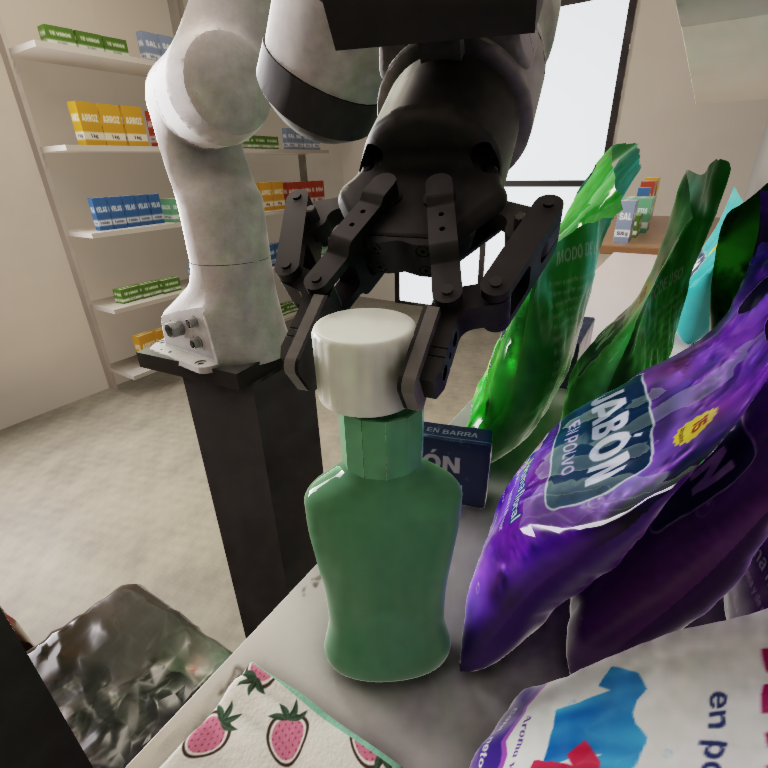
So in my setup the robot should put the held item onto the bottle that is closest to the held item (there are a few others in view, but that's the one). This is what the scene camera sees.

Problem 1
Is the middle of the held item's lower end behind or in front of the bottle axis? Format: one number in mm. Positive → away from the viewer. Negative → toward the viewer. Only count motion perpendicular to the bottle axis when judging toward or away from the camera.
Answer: 2.2

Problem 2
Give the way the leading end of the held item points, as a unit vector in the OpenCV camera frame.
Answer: [0.03, 0.87, 0.49]

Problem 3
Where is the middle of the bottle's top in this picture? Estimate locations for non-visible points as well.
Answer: [381, 400]

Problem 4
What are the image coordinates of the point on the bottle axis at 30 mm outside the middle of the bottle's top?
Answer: [379, 335]

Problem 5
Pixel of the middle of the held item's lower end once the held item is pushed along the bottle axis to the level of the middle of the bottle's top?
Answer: [368, 398]

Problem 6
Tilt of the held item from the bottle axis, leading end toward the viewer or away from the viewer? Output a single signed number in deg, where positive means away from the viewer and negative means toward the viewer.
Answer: 4

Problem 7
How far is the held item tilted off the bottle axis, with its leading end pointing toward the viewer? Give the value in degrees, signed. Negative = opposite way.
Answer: -4

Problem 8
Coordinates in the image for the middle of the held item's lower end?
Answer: [368, 392]

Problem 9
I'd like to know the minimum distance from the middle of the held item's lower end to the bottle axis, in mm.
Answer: 6.1 mm
